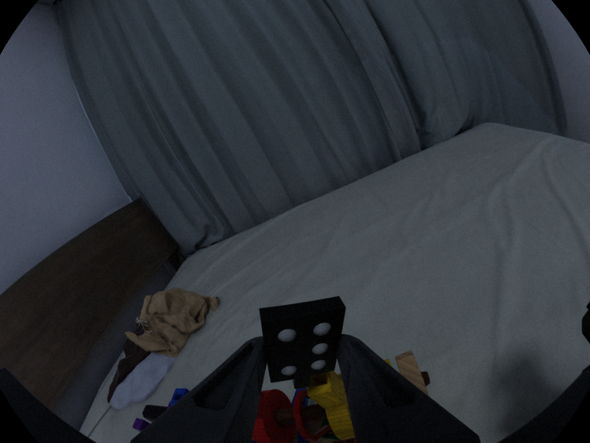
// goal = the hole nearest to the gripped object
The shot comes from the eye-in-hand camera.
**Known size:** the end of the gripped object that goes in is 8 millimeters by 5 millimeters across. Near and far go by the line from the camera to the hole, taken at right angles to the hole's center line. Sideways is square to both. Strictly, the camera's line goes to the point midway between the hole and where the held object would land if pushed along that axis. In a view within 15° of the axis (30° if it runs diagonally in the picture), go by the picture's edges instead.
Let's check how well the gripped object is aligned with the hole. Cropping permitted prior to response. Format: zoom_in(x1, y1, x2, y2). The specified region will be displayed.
zoom_in(230, 330, 340, 440)
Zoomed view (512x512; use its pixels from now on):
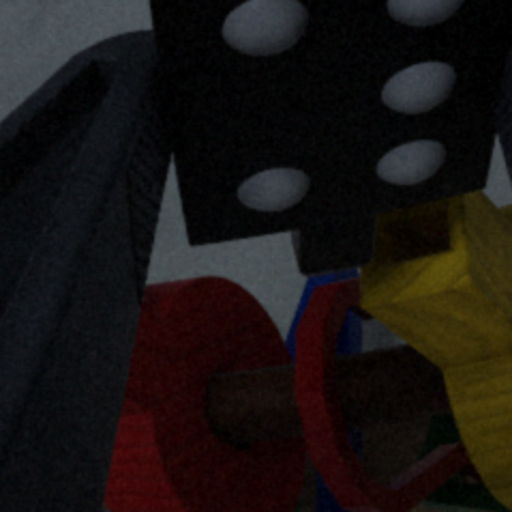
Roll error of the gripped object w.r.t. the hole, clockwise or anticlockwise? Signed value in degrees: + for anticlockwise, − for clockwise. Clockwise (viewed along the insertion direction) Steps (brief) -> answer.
Across its leading end, its midline runs from [300, 268] to [362, 256]
Matched to the hole, that would run from [299, 261] to [363, 262]
So it's rolled about 14° anticlockwise
=> +14
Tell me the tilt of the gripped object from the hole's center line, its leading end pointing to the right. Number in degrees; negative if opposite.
-22
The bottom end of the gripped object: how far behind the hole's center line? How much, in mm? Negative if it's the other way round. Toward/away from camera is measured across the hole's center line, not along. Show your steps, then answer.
Leading end at [331, 262], hole at [411, 234]
Gap along the axis ≈ 14.0 mm
Pushed straight in, it lands at [385, 306]
Its miss has a component of 34.4 px toward the viewer
Scale that way ≈ 6.54 px/mm
Offset = 34.4 / 6.54 = 5.3 mm
=> -5.3
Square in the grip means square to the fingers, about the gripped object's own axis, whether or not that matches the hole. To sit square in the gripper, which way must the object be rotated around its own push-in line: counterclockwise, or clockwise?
It must be rotated clockwise, by 13 degrees.
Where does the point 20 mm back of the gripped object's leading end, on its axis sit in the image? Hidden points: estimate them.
[333, 169]
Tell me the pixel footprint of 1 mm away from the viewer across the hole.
6.4
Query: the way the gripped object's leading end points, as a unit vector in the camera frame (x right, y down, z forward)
[0.01, 0.93, 0.36]
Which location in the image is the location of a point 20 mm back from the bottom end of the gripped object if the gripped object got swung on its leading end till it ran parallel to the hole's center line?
[240, 181]
